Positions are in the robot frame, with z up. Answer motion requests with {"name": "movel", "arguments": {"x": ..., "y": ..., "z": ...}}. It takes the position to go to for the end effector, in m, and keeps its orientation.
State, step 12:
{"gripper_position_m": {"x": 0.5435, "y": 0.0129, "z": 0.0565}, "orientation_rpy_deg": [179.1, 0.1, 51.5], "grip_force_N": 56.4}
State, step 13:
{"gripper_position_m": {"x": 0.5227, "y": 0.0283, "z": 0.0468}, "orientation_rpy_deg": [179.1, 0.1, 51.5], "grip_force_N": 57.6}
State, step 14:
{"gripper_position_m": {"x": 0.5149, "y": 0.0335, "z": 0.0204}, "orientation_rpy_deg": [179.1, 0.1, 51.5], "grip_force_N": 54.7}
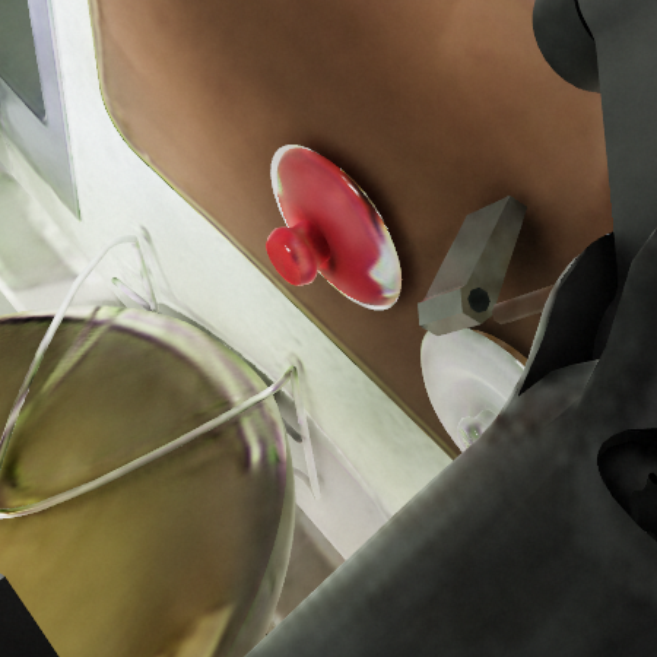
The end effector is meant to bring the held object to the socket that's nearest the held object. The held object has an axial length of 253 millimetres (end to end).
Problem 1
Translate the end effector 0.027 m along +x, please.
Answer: {"name": "movel", "arguments": {"x": 0.5419, "y": 0.0335, "z": 0.0204}}
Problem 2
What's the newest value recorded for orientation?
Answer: [179.1, 0.1, 51.5]
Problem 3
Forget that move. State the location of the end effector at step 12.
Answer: {"x": 0.5435, "y": 0.0129, "z": 0.0565}
